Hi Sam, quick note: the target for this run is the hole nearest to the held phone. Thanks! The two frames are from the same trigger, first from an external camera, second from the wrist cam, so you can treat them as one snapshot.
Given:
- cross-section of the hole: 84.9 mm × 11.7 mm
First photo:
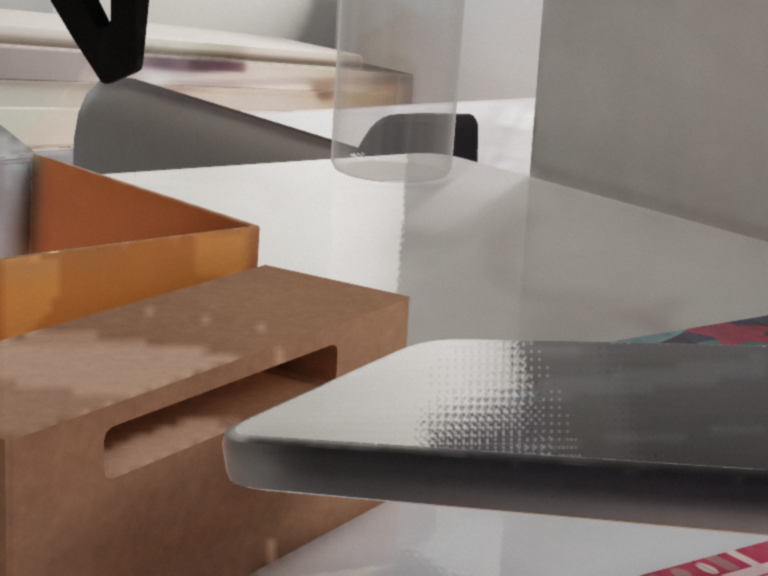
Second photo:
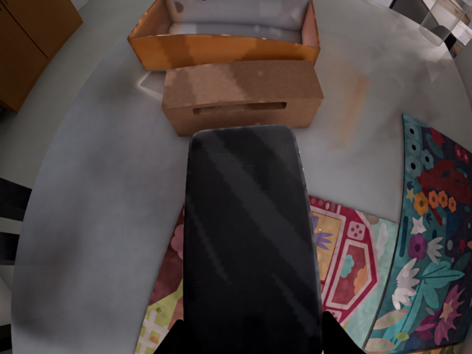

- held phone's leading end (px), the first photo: [323, 405]
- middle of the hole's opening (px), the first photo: [231, 406]
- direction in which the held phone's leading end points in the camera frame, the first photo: [-0.82, 0.00, 0.57]
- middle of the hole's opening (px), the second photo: [239, 107]
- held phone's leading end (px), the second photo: [241, 129]
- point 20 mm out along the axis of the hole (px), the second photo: [241, 126]
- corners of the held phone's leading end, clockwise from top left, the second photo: [197, 129], [285, 122], [283, 130], [199, 137]
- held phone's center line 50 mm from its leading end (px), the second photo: [245, 185]
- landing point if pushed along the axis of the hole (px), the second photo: [239, 103]
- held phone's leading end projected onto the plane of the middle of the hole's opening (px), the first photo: [230, 380]

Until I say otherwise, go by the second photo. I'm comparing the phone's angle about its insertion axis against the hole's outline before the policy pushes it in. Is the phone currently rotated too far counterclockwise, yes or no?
Yes.

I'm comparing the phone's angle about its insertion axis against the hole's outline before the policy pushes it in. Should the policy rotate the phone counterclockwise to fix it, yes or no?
No.

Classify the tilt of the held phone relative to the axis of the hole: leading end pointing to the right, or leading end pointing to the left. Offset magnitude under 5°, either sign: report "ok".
ok

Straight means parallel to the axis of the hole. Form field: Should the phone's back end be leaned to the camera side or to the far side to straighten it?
The back end should be leaned 11° to the far side.

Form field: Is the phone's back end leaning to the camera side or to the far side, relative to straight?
The back end leans 11° to the camera side.

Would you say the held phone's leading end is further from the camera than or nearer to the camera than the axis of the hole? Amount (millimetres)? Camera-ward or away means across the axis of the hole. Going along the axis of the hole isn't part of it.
nearer, 6 mm

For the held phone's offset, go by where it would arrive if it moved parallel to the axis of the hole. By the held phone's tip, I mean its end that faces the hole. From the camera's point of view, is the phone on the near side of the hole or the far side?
The near side.

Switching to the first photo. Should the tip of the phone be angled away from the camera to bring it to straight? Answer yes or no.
no
